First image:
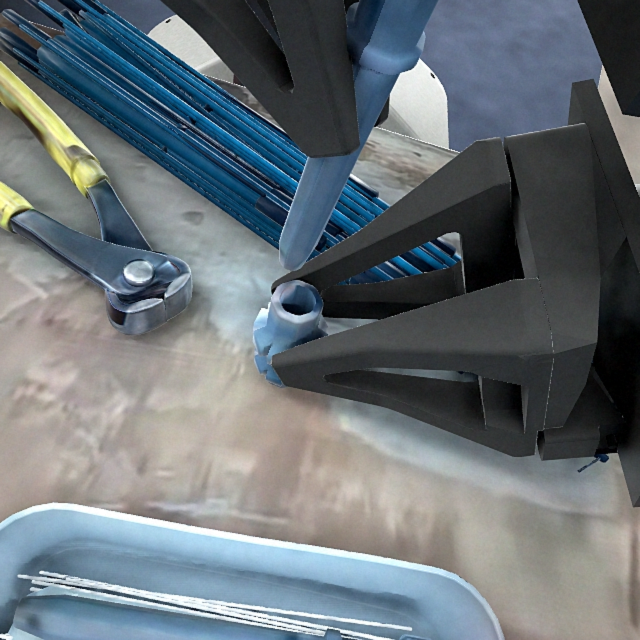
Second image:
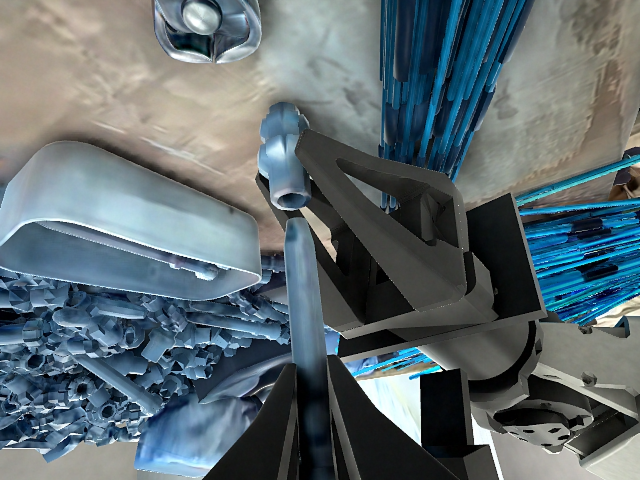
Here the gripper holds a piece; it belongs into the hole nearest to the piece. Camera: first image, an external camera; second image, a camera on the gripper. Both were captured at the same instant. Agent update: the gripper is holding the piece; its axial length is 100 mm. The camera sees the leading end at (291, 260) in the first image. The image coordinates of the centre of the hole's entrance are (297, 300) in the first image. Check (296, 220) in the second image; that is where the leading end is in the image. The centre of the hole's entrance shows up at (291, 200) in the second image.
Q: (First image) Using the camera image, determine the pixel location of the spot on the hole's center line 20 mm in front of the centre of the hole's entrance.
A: (308, 256)
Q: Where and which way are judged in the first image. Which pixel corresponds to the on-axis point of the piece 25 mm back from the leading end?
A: (313, 206)
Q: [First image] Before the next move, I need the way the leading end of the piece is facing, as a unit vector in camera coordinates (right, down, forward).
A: [-0.26, 0.44, 0.86]
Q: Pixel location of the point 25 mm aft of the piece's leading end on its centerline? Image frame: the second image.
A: (303, 293)
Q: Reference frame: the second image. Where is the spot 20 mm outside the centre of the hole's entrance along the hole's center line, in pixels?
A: (296, 250)
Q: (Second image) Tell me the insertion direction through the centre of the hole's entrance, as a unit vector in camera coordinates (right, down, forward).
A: [-0.12, -0.90, 0.42]
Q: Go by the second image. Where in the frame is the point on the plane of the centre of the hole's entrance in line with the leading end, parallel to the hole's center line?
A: (293, 191)
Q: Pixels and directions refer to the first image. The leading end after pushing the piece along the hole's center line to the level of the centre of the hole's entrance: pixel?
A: (286, 285)
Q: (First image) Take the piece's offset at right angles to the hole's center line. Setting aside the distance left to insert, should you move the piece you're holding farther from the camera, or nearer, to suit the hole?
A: Nearer
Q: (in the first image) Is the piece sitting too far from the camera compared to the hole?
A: Yes
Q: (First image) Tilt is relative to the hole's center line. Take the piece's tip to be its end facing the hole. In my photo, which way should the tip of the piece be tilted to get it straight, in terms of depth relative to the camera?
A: Toward the camera
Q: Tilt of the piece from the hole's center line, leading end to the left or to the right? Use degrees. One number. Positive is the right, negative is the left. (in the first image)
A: -6
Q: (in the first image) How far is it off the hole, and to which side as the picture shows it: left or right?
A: 4.2 mm to the left
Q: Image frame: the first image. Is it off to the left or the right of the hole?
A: left
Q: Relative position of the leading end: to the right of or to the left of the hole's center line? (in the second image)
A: Right
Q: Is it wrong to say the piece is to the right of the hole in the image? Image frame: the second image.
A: No
